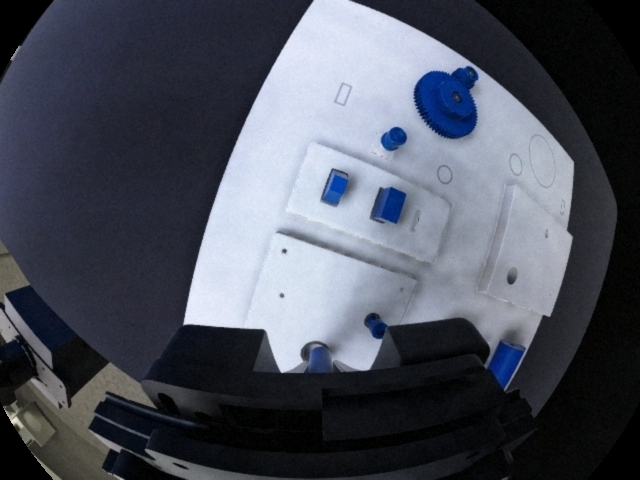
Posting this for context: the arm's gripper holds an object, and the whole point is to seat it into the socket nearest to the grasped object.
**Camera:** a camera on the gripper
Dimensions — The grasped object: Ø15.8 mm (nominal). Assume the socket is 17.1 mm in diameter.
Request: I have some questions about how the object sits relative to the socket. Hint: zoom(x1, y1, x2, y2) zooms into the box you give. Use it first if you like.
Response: zoom(280, 310, 380, 410)
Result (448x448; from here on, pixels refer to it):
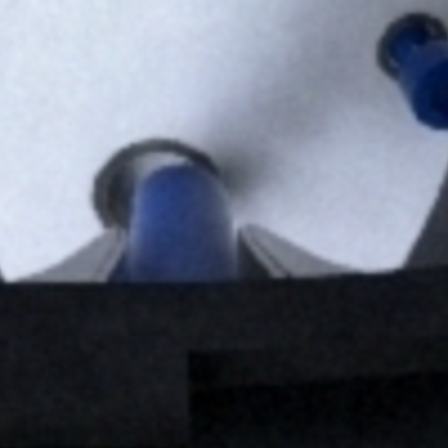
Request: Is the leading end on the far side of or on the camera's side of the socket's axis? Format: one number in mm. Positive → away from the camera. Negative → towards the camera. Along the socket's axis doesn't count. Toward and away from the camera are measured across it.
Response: +0.7
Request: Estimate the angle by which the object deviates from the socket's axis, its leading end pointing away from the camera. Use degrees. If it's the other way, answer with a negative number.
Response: +11
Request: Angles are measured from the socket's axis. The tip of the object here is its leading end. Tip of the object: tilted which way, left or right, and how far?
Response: 4° to the right
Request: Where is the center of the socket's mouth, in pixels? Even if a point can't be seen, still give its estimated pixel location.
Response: (157, 196)
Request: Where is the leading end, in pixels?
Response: (181, 206)
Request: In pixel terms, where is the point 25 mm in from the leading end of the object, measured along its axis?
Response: (184, 268)
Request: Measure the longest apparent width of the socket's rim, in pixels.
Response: 103 px
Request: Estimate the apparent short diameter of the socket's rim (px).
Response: 83 px
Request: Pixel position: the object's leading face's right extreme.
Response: (229, 197)
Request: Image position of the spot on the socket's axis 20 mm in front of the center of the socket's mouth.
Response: (170, 263)
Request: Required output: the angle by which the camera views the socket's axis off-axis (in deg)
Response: 32 degrees
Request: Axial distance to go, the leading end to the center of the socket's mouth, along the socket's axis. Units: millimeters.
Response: 3.5 mm
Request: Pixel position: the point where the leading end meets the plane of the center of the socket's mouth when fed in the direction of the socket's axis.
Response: (179, 195)
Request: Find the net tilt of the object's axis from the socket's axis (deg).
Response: 12 degrees
